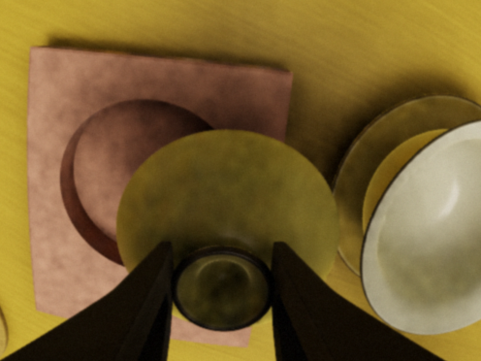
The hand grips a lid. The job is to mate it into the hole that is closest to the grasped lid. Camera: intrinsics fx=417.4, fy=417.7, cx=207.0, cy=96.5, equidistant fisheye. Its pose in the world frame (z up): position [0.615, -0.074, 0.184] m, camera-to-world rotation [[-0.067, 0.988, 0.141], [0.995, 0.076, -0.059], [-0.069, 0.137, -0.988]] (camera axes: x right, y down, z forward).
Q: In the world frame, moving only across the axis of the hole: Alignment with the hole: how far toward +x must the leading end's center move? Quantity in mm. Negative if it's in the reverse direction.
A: 0

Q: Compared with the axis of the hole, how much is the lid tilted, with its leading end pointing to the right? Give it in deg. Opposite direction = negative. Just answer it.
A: 1
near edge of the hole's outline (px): (172, 103)
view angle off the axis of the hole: 24°

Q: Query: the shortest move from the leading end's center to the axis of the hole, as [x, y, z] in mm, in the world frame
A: [0.0, -34.7, 0.0]
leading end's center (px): (227, 238)
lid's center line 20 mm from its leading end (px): (224, 269)
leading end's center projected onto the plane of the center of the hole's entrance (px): (229, 200)

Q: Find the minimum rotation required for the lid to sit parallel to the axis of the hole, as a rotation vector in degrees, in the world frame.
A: [-1, 0, 0]
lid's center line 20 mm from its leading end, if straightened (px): (225, 269)
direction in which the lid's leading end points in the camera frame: [0.08, -0.13, 0.99]
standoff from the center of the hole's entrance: 35 mm
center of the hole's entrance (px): (146, 192)
